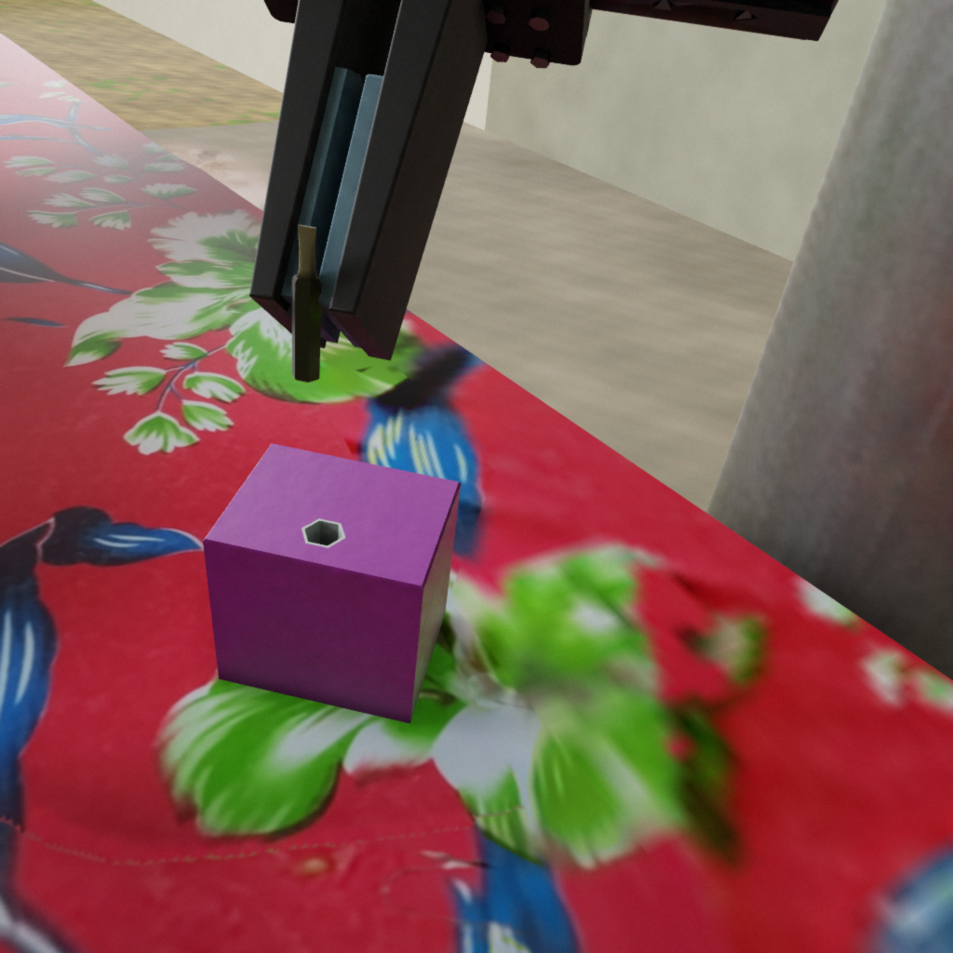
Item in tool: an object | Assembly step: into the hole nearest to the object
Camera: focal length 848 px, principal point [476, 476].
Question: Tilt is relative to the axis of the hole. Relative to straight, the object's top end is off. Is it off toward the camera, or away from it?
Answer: away
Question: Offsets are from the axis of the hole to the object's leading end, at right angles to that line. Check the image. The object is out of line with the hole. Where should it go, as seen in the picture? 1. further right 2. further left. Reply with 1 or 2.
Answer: 1
